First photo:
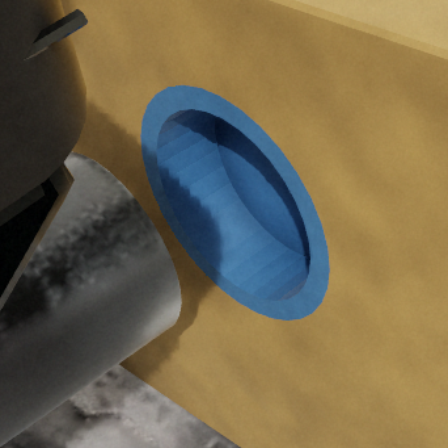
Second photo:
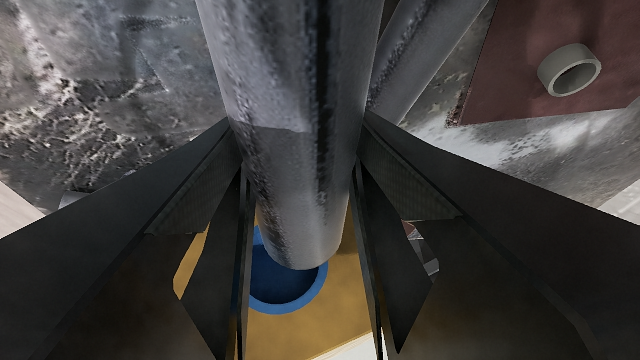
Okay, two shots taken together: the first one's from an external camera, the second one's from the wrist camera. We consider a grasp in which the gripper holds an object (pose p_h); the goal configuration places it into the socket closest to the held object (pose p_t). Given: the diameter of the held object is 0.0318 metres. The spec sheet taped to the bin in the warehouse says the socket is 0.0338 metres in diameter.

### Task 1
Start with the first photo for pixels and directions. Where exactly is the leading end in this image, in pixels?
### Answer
(113, 242)
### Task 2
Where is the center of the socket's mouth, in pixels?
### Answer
(230, 209)
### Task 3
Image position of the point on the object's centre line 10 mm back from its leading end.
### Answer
(58, 275)
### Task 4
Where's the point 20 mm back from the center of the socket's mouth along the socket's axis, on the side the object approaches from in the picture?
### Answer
(128, 275)
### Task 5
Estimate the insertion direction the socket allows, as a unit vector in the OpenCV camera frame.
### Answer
[0.61, -0.50, 0.62]
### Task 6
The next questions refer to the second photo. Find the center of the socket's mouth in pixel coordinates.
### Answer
(279, 262)
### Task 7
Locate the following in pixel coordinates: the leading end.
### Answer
(302, 231)
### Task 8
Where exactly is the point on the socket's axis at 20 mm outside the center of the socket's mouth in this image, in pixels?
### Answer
(274, 243)
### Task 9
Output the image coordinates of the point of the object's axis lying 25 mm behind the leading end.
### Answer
(300, 199)
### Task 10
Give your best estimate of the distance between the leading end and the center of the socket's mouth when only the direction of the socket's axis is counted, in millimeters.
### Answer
14.0
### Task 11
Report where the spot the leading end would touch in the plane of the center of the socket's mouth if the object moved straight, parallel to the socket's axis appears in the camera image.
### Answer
(303, 245)
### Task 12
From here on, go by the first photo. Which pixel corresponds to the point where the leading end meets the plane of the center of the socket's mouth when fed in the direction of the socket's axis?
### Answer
(181, 200)
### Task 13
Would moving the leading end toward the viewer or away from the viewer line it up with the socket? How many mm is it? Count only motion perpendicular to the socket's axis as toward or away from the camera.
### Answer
11.6 mm toward
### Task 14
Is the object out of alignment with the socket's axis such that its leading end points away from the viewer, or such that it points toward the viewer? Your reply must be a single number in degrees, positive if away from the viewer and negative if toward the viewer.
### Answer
-1
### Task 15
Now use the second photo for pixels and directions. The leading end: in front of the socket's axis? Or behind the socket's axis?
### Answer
behind
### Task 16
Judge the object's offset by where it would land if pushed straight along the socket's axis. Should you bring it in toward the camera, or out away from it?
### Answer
In toward the camera
